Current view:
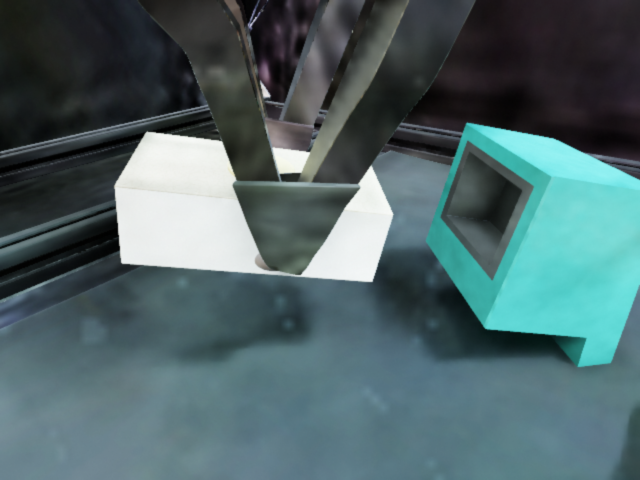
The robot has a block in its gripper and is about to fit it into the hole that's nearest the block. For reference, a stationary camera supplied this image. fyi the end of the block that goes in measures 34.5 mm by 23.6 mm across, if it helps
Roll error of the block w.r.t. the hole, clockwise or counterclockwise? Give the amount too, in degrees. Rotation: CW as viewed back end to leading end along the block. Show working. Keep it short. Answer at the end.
Across its leading end, its midline runs from (362, 248) to (380, 183)
Matched to the hole, that would run from (362, 250) to (379, 182)
So it's rolled about 6° clockwise
Final answer: Clockwise, 6°
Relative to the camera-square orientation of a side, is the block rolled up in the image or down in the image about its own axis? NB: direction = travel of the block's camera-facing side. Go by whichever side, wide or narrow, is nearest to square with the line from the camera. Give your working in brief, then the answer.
Across its leading end, its midline runs from (362, 248) to (380, 183)
Square to the camera, that would run from (366, 255) to (374, 179)
So it's rolled about 30° down in the image
Final answer: Down
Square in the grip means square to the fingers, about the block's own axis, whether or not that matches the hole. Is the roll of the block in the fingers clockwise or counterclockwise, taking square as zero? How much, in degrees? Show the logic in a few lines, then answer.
Across its leading end, its midline runs from (362, 248) to (380, 183)
Square in the fingers, that would run from (362, 250) to (379, 182)
So it's rolled about 5° clockwise
Final answer: Clockwise, 5°
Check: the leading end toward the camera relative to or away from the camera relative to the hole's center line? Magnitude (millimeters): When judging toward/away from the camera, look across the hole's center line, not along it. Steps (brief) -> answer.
Leading end at (370, 217), hole at (478, 204)
Gap along the axis ≈ 34.6 mm
Pushed straight in, it lands at (471, 231)
Its miss has a component of 2.4 px away from the camera
Scale that way ≈ 1.63 px/mm
Offset = 2.4 / 1.63 = 1.5 mm
Final answer: Away, 1.5 mm
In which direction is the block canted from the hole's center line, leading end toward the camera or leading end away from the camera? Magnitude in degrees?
Toward, 1°
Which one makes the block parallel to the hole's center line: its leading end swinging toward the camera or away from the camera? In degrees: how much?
Away, 1°
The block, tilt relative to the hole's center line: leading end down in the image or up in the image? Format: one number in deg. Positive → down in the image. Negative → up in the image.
-2
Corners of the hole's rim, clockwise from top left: (469, 151), (522, 190), (489, 266), (446, 215)
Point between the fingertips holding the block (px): (282, 230)
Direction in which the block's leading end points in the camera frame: [0.98, 0.09, 0.18]
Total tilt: 2°
